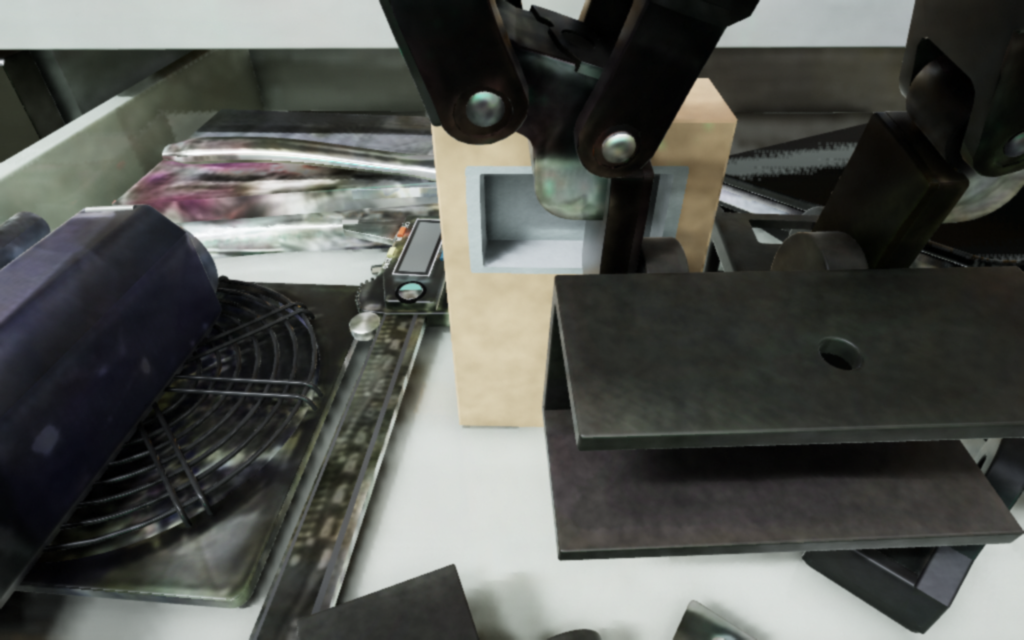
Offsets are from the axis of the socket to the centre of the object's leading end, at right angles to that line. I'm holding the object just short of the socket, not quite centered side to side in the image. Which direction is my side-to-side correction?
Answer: Leftward.

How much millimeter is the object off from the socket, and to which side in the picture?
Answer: 28.5 mm to the right

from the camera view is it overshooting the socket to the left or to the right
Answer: to the right

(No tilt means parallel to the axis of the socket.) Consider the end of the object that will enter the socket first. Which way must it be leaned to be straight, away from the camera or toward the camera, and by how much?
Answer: Away from the camera, 5°

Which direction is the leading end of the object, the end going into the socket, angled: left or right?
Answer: left
